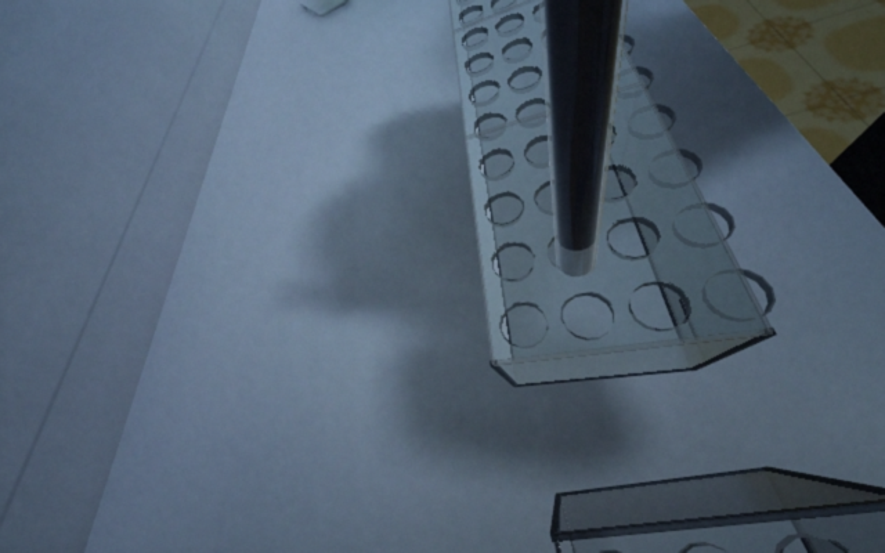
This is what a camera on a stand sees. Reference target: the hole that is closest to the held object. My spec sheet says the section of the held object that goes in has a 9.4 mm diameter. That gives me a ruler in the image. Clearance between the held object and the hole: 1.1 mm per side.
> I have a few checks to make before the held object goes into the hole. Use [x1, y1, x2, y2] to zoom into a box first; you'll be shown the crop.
[510, 140, 690, 320]
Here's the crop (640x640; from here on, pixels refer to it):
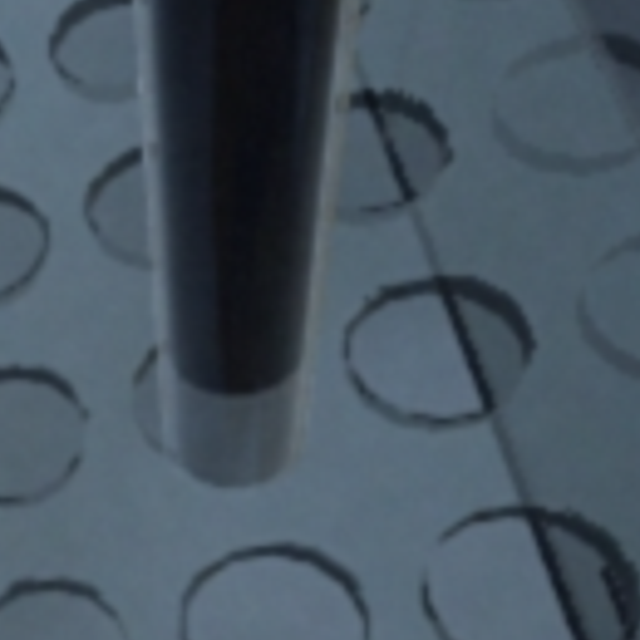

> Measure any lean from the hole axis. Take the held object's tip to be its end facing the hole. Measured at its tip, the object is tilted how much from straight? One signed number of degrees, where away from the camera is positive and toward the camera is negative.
-7°

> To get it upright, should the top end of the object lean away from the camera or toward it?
toward

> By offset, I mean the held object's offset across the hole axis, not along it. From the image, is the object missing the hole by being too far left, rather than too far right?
No

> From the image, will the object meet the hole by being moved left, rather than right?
Yes

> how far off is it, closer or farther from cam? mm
closer, 5 mm

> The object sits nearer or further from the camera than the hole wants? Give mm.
Nearer, 5 mm.

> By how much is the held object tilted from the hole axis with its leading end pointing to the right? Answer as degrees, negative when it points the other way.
2

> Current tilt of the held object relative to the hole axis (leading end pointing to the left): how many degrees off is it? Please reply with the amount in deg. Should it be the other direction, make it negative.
-2
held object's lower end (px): (232, 439)
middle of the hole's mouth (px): (213, 391)
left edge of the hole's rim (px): (132, 388)
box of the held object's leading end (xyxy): [164, 385, 304, 496]
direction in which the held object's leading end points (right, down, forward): [0.32, 0.50, 0.81]
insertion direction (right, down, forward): [0.32, 0.39, 0.86]
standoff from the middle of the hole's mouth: 2 mm
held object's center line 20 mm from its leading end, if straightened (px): (246, 291)
